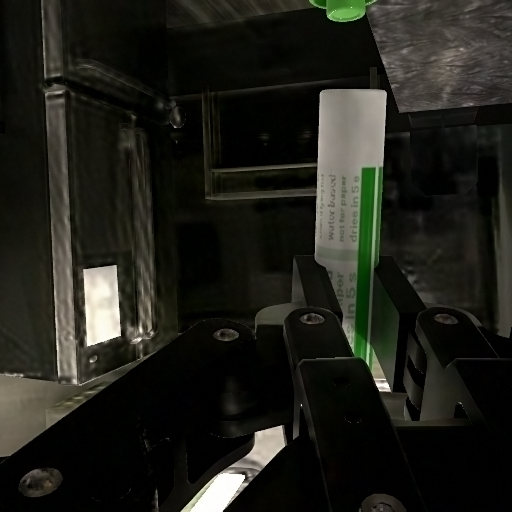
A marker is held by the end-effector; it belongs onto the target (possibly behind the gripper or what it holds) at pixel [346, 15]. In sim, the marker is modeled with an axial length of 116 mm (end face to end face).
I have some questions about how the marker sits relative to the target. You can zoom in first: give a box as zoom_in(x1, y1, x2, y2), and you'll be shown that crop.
zoom_in(210, 0, 500, 290)
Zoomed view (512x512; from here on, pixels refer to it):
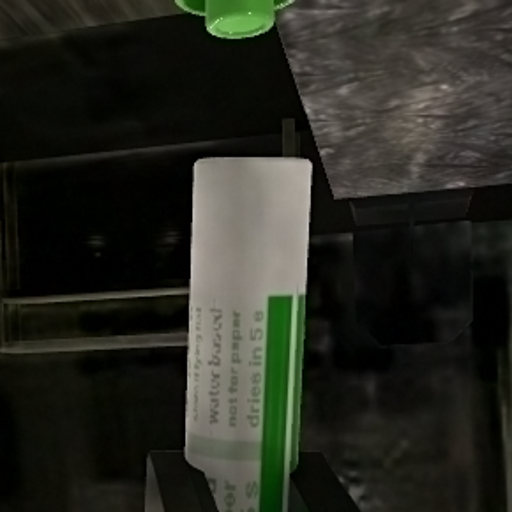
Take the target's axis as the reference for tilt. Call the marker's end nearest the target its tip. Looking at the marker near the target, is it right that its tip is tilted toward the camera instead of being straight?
Yes
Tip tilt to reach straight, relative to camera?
10° away from the camera.
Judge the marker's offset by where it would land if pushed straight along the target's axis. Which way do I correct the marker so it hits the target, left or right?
left
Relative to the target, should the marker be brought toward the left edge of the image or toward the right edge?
It should be brought toward the left edge.
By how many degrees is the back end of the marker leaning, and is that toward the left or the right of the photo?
4°, toward the left.
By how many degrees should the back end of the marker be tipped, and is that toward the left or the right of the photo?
4°, toward the right.
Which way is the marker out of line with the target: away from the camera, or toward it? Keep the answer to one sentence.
It is out of line away from the camera.
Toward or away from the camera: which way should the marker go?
Toward the camera
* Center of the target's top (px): (240, 27)
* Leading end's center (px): (252, 159)
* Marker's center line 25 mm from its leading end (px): (245, 331)
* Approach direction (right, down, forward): [-0.03, -1.00, -0.03]
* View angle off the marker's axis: 87°
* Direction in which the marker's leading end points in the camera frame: [0.01, -0.98, -0.22]
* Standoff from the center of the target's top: 1.80 cm
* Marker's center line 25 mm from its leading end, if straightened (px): (257, 331)
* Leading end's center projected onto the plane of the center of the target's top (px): (249, 34)
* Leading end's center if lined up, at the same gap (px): (243, 155)
